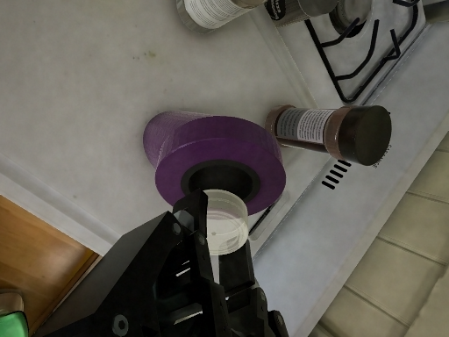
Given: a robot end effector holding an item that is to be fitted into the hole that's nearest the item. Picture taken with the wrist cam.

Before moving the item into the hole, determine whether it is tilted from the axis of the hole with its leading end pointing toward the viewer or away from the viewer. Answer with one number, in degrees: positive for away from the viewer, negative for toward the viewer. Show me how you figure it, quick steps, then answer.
If it were straight, the item would be seen about 58° from end-on
It's seen about 46° from end-on
Its rear end leans 58 - 46 = 12° toward the viewer, so its leading end points away from the viewer
Answer: 12

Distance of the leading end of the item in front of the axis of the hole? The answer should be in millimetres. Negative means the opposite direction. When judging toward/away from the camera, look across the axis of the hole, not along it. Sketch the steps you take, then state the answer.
Leading end at (215, 213), hole at (220, 186)
Gap along the axis ≈ 22.7 mm
Pushed straight in, it lands at (216, 187)
Its miss has a component of 0.7 px away from the viewer
Scale that way ≈ 0.83 px/mm
Offset = 0.7 / 0.83 = 0.8 mm
Answer: -0.8

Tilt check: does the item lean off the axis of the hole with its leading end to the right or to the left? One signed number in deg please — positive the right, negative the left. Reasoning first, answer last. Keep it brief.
Leading end at (215, 213)
10 mm back along its center line: (214, 224)
If it were straight, that would be at (215, 226)
The difference has a component of 0.7 px to the left
At about 1.53 px/mm, that's 0.7 / 1.53 = 0.5 mm
Its rear end leans asin(0.5 / 10) = 3° that way, so its leading end points to the right
Answer: 3

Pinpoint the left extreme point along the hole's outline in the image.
(188, 186)

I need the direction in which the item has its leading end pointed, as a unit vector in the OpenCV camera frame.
[0.03, -0.59, 0.81]
